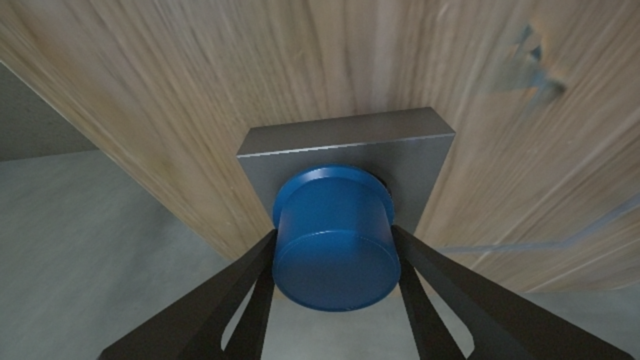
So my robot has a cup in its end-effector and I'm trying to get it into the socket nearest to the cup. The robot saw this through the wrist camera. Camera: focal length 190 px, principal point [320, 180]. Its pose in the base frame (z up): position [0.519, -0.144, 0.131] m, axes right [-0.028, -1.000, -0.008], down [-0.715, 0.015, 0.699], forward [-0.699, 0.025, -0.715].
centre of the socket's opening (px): [337, 207]
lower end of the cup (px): [332, 216]
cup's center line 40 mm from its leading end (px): [335, 267]
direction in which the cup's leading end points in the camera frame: [0.02, -0.48, 0.88]
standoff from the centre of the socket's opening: 13.7 mm
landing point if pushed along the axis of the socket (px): [331, 201]
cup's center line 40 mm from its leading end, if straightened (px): [335, 278]
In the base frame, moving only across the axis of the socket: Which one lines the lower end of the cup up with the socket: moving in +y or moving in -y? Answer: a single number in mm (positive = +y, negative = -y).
-4.4
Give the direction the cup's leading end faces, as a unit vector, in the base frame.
[-0.27, -0.01, -0.96]
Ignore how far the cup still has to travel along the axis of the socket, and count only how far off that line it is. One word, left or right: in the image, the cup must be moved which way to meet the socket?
right
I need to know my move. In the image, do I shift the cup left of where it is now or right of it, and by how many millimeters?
Right of it, 4.0 mm
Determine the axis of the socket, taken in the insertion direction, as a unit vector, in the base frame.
[0.00, 0.00, -1.00]
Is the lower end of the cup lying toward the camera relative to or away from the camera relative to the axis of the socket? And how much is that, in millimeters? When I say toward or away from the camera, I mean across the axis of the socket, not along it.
toward, 7.3 mm
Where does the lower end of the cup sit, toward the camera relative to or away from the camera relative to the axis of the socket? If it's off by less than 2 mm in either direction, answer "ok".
toward
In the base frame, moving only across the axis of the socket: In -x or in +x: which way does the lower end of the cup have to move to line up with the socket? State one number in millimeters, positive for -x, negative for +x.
7.1
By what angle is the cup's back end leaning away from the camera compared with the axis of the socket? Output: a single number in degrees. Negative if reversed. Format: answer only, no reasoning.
-16
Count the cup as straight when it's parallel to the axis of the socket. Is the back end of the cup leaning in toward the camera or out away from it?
toward
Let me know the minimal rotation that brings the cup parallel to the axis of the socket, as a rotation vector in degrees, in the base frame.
[0, -16, 0]
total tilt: 16°
